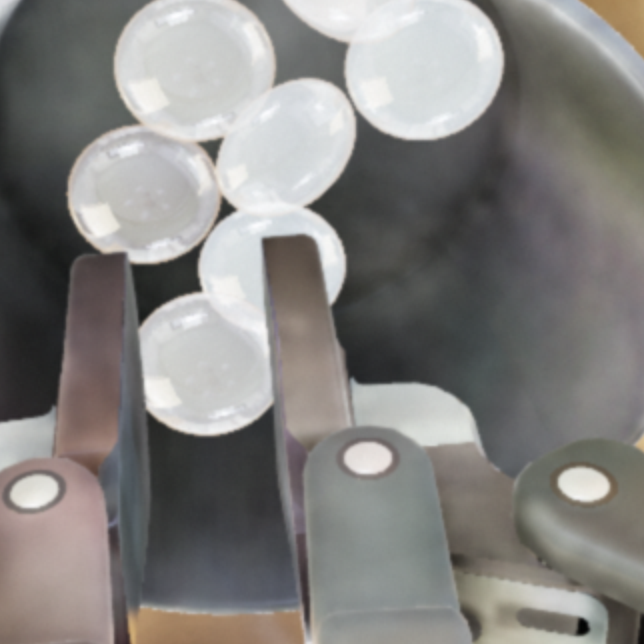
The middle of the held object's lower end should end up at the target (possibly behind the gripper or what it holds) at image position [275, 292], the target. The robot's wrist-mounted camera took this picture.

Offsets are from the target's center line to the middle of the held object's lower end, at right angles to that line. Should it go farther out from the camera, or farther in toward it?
Farther in toward the camera, 3.2 mm.
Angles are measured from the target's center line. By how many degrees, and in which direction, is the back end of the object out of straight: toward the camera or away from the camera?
7°, toward the camera
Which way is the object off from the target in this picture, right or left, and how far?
Left, 9.2 mm
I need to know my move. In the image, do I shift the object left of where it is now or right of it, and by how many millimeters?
Right of it, 9.2 mm
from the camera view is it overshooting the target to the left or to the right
to the left
